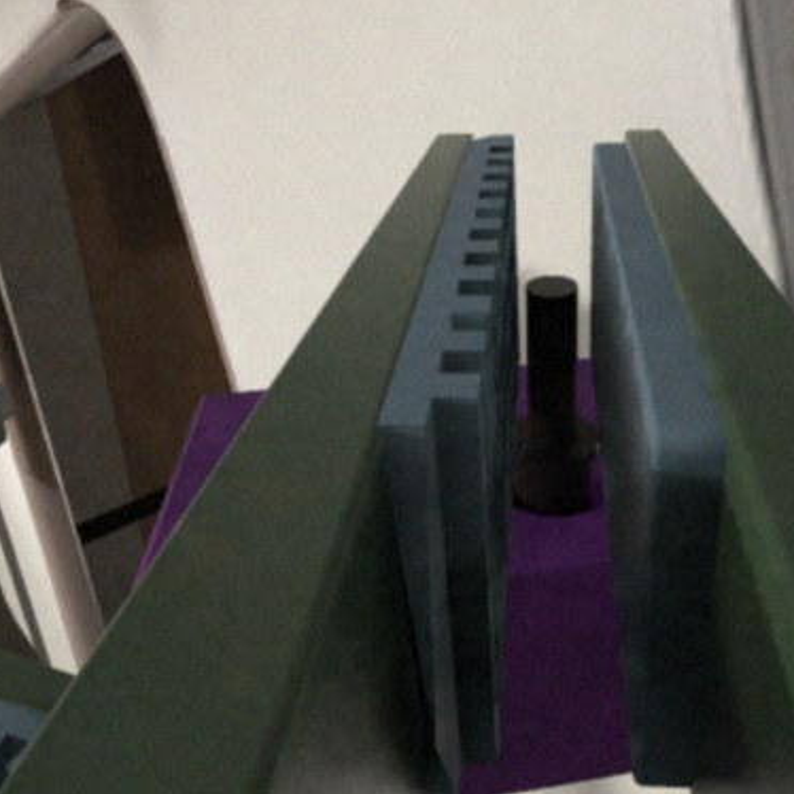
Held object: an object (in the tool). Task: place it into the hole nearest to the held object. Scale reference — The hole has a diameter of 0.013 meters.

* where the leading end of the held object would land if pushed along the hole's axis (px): (552, 488)
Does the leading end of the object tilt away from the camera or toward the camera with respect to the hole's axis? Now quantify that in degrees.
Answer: away, 3°
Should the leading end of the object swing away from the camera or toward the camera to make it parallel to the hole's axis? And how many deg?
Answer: toward, 3°
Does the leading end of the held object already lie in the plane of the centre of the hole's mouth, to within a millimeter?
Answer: yes
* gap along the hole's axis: 0.5 mm
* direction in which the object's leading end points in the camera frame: [0.03, 0.92, 0.39]
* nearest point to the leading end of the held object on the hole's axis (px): (553, 475)
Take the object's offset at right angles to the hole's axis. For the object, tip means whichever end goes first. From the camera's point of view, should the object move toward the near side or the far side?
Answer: Toward the far side.
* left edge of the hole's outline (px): (493, 477)
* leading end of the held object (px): (552, 483)
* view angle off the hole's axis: 55°
